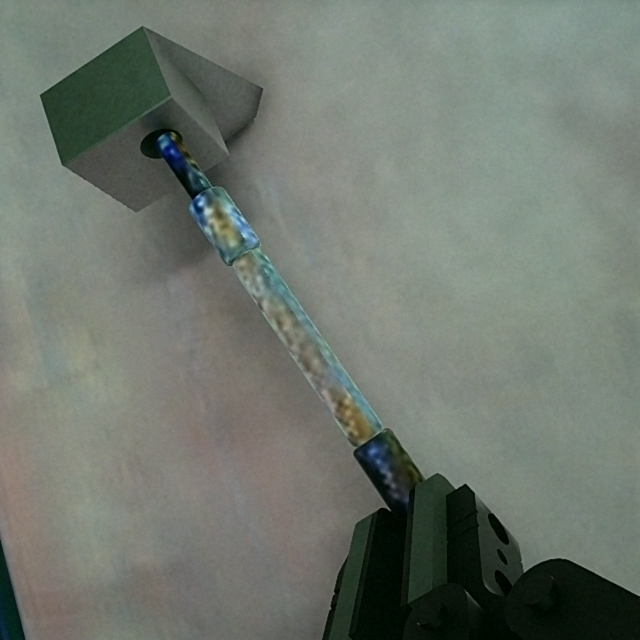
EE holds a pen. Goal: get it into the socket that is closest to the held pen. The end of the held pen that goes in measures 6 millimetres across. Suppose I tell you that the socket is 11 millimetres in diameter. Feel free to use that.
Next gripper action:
Tilt the pen's tail end 12° left and 9° closer to the camera, pivoting on its leading end. Shift the pen 3.2 mm farther from the camera. Then slide it straight in.
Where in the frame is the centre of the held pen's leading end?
x=164, y=138
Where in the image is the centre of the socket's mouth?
x=161, y=144
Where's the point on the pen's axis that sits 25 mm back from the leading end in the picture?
x=217, y=216
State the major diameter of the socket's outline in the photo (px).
44
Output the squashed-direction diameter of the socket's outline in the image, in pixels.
29
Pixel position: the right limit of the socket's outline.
x=182, y=137
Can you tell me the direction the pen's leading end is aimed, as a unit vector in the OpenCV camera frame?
[-0.56, -0.81, 0.15]
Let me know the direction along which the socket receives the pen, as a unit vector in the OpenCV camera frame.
[-0.38, -0.86, 0.33]
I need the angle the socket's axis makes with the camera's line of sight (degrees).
51
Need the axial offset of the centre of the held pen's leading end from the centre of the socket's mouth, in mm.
1.1
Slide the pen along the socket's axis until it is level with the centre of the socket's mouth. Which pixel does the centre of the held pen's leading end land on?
x=163, y=134
